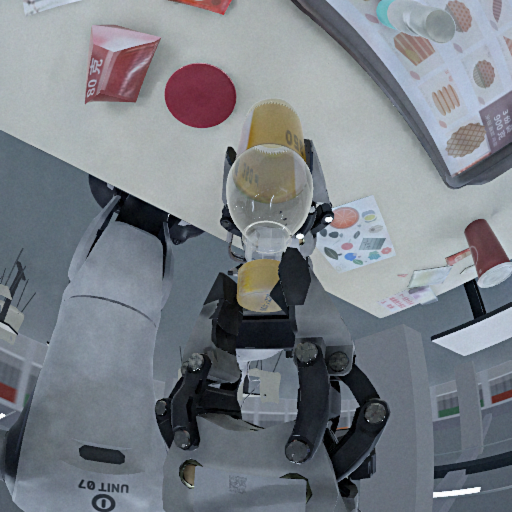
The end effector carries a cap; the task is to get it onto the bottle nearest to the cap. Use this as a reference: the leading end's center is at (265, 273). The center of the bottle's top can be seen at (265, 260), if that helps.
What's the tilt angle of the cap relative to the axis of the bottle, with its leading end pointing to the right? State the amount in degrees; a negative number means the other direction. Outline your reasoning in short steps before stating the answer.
Leading end at (265, 273)
10 mm back along its center line: (265, 290)
If it were straight, that would be at (264, 290)
The difference has a component of 0.5 px to the right
At about 1.96 px/mm, that's 0.5 / 1.96 = 0.3 mm
Its back end leans asin(0.3 / 10) = 2° that way, so its leading end points to the left
So: -2

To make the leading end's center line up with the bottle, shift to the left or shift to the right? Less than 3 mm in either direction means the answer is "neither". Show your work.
Leading end at (265, 273), bottle at (265, 260)
Gap along the axis ≈ 11.1 mm
Pushed straight on, it lands at (266, 256)
Its miss has a component of 0.3 px to the right
Scale that way ≈ 1.79 px/mm
Offset = 0.3 / 1.79 = 0.2 mm
So: neither

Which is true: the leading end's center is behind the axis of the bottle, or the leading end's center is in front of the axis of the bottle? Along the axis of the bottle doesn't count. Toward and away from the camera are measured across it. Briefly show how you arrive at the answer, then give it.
Leading end at (265, 273), bottle at (265, 260)
Gap along the axis ≈ 11.1 mm
Pushed straight on, it lands at (266, 256)
Its miss has a component of 4.3 px toward the viewer
Scale that way ≈ 1.0 px/mm
Offset = 4.3 / 1.0 = 4.3 mm
So: in front
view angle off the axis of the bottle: 56°
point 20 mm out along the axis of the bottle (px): (264, 291)
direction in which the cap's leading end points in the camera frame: [0.03, -0.83, 0.55]
